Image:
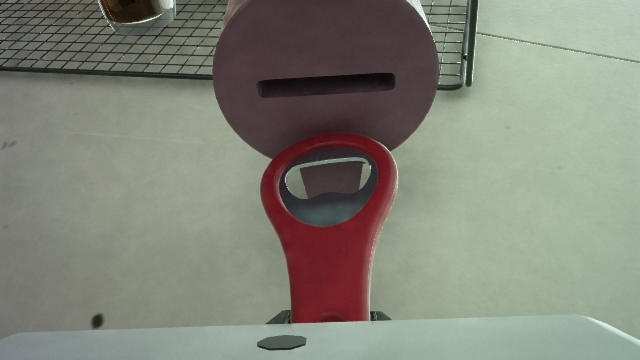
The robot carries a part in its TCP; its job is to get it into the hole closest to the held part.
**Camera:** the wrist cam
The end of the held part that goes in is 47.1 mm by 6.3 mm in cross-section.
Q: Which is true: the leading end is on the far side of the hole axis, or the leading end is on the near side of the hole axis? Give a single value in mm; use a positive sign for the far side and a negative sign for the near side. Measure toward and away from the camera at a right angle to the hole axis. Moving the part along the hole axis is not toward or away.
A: +21.6
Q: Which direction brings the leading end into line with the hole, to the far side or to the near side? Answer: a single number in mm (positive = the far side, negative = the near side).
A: -21.6
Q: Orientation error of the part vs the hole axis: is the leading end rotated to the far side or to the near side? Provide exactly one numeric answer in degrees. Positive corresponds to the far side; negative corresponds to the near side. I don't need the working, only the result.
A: -2
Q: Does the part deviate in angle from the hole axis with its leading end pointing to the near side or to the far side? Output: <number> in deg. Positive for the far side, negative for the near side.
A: -2
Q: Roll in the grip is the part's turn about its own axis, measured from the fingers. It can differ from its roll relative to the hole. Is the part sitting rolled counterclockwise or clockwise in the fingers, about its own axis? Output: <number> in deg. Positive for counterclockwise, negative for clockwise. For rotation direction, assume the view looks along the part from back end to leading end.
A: +6
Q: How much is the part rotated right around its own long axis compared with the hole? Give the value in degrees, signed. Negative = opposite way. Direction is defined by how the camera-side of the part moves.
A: -6
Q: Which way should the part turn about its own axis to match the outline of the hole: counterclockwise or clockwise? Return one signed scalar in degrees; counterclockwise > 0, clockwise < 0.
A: -6
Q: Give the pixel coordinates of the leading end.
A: (327,136)
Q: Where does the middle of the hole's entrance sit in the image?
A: (325,85)
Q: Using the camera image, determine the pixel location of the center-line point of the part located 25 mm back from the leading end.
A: (328,182)
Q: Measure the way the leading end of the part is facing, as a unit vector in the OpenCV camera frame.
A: [0.00, -0.68, 0.73]
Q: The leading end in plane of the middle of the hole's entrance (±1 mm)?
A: yes
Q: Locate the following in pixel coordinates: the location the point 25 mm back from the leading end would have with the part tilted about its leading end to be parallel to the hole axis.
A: (329,181)
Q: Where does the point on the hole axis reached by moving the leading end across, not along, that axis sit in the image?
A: (326,86)
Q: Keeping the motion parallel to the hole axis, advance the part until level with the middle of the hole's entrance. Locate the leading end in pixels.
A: (327,135)
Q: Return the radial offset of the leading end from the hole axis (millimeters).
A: 21.6
